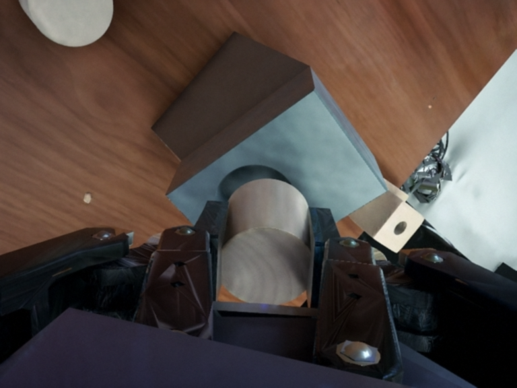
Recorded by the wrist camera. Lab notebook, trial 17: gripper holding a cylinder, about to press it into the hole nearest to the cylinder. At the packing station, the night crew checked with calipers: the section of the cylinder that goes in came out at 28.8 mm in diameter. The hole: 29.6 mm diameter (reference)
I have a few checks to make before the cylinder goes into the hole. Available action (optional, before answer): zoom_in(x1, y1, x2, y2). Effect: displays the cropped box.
zoom_in(180, 150, 370, 340)
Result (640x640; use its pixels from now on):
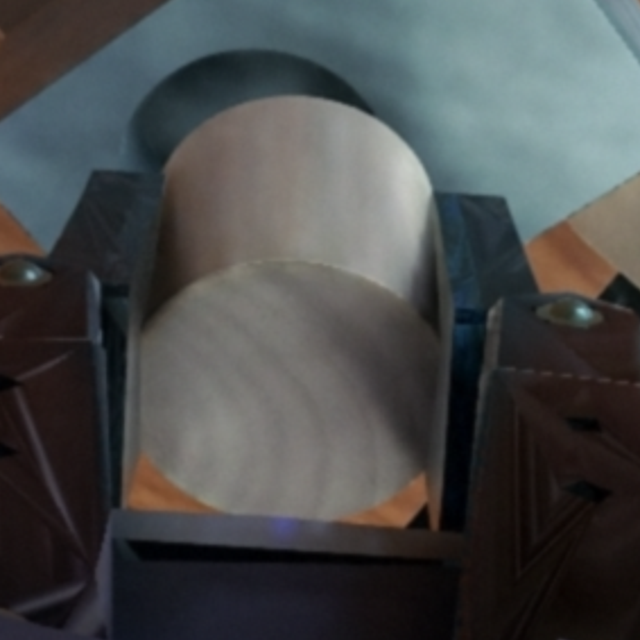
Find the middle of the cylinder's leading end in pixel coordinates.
(294, 219)
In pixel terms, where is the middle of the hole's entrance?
(254, 173)
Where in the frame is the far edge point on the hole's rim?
(245, 289)
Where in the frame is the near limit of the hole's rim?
(263, 47)
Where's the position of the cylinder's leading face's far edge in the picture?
(284, 334)
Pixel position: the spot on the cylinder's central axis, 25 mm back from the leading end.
(286, 367)
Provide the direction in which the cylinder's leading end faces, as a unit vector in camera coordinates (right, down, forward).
[0.04, -0.49, 0.87]
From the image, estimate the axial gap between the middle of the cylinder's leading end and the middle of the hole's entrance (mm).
13.5 mm
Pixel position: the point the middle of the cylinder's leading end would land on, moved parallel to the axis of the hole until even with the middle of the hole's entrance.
(297, 158)
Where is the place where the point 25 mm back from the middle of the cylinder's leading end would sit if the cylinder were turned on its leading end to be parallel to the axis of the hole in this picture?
(286, 355)
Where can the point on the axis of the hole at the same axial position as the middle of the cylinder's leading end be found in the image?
(247, 233)
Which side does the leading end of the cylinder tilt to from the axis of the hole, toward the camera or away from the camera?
Toward
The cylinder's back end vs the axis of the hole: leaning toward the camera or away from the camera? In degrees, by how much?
Away, 3°
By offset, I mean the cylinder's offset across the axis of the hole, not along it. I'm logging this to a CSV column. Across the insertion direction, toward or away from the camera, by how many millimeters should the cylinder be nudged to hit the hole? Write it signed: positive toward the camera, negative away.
-2.1
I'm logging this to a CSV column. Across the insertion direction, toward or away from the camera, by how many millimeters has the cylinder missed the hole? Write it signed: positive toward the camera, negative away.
2.1
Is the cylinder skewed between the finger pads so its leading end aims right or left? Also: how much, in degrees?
0°
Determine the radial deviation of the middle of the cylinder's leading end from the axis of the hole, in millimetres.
5.1 mm
